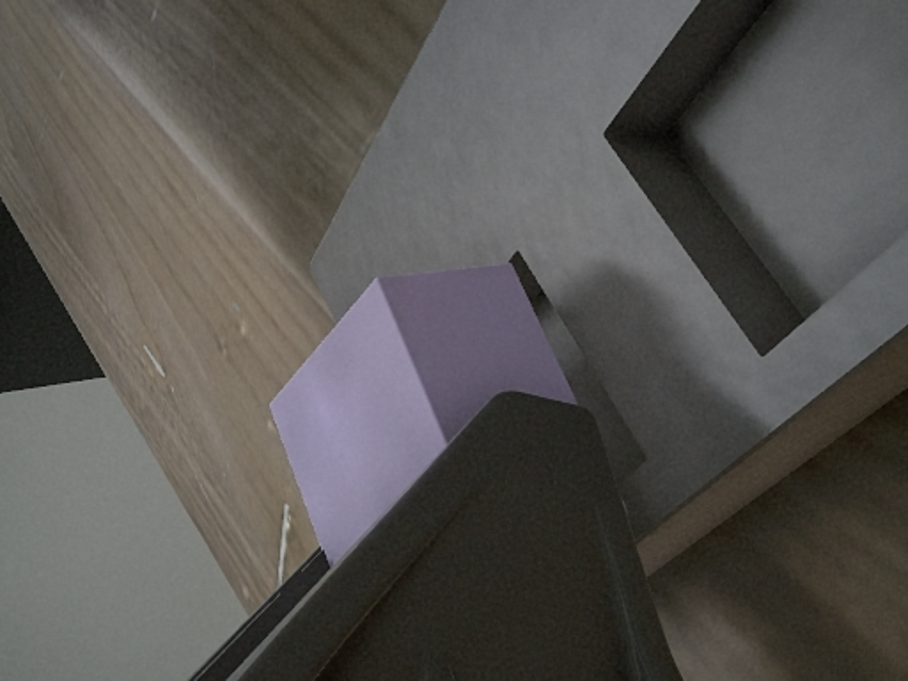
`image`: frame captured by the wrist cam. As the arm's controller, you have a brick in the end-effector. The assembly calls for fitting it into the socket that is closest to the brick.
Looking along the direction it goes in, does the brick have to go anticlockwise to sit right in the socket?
Yes
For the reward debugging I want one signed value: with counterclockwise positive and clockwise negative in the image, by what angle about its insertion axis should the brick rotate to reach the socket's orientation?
8°
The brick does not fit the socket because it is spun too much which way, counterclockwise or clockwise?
clockwise
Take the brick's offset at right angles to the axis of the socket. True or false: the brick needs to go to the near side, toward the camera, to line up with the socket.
False
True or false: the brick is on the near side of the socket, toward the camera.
True
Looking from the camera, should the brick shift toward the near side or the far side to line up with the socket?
Far side
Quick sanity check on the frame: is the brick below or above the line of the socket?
Below
